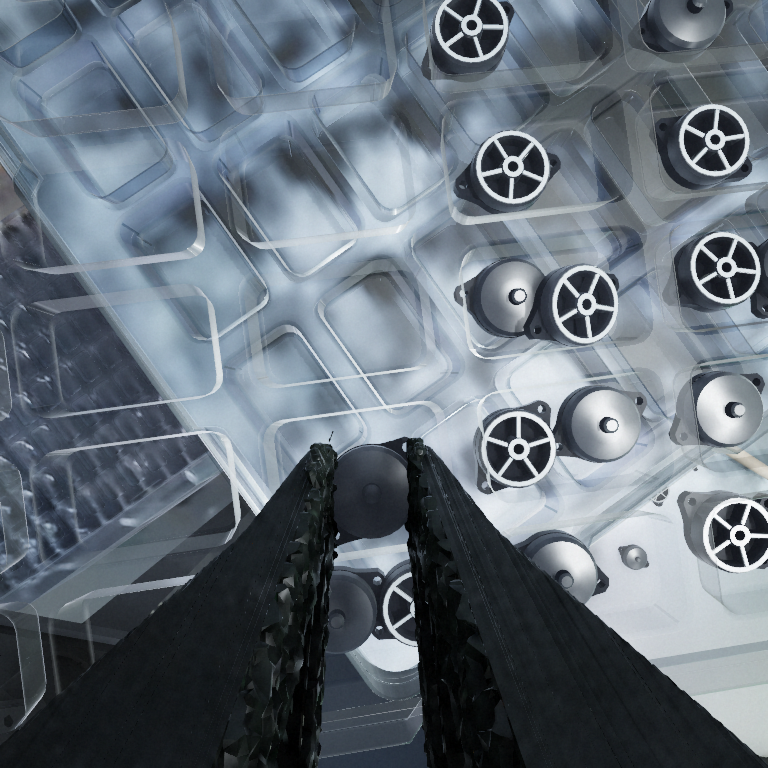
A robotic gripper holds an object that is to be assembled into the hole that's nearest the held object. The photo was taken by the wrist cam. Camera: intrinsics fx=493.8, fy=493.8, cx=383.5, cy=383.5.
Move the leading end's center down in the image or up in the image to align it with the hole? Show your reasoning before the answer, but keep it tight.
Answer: Leading end at (371, 489), hole at (359, 468)
Gap along the axis ≈ 6.6 mm
Pushed straight in, it lands at (370, 483)
Its miss has a component of 15.6 px down in the image
Scale that way ≈ 4.48 px/mm
Offset = 15.6 / 4.48 = 3.5 mm
=> Up
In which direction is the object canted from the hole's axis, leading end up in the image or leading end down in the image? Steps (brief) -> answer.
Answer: Leading end at (371, 489)
10 mm back along its center line: (371, 495)
If it were straight, that would be at (372, 499)
The difference has a component of 4.3 px up in the image
At about 5.28 px/mm, that's 4.3 / 5.28 = 0.8 mm
Its tail end leans asin(0.8 / 10) = 5° that way, so its leading end points down in the image
=> Down
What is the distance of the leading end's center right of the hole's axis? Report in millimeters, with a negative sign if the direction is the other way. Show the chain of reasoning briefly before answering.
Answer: Leading end at (371, 489), hole at (359, 468)
Gap along the axis ≈ 6.6 mm
Pushed straight in, it lands at (370, 483)
Its miss has a component of 10.8 px right
Scale that way ≈ 4.47 px/mm
Offset = 10.8 / 4.47 = 2.4 mm
=> 2.4
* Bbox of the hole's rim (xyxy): [258, 396, 460, 540]
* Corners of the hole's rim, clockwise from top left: (258, 421), (444, 396), (460, 513), (273, 540)
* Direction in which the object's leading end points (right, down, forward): [-0.04, 0.10, 0.99]
